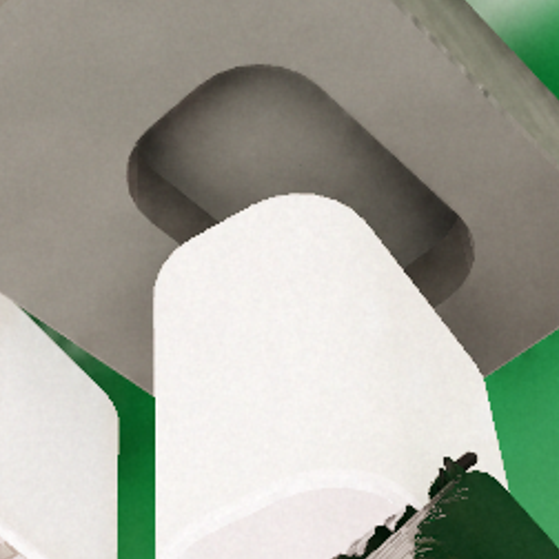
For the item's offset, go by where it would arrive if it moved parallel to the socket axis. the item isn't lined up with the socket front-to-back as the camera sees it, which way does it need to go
forward, toward the camera
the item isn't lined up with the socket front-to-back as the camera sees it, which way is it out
back, away from the camera
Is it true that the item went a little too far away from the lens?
Yes
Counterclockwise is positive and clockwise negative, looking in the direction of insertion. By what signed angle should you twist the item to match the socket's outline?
+10°
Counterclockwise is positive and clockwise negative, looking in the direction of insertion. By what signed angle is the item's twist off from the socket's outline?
-10°
